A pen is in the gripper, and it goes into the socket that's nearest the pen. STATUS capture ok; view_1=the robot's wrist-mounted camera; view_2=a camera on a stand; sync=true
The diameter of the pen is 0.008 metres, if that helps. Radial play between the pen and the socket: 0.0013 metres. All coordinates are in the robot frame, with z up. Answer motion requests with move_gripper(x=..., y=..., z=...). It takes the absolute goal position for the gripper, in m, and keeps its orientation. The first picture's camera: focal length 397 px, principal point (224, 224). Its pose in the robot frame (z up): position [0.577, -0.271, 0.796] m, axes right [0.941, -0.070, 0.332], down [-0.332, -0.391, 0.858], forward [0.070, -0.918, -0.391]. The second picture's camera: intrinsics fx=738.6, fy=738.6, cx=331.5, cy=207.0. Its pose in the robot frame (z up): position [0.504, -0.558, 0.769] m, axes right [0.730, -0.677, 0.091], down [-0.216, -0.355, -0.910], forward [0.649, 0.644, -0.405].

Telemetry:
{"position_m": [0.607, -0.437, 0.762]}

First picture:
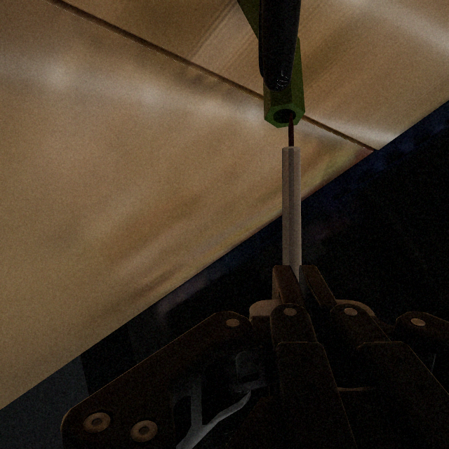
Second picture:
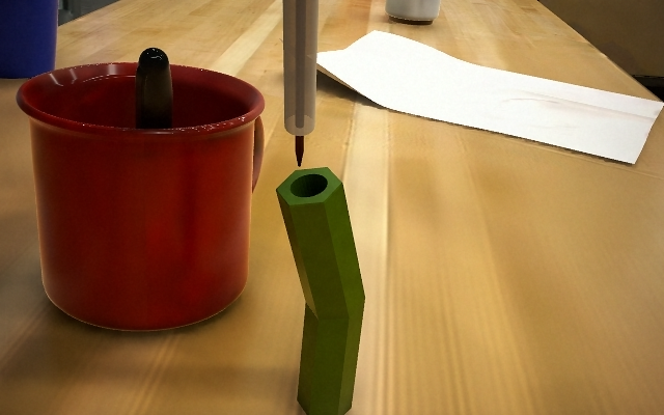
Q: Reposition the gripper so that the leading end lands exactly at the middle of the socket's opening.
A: move_gripper(x=0.606, y=-0.443, z=0.758)
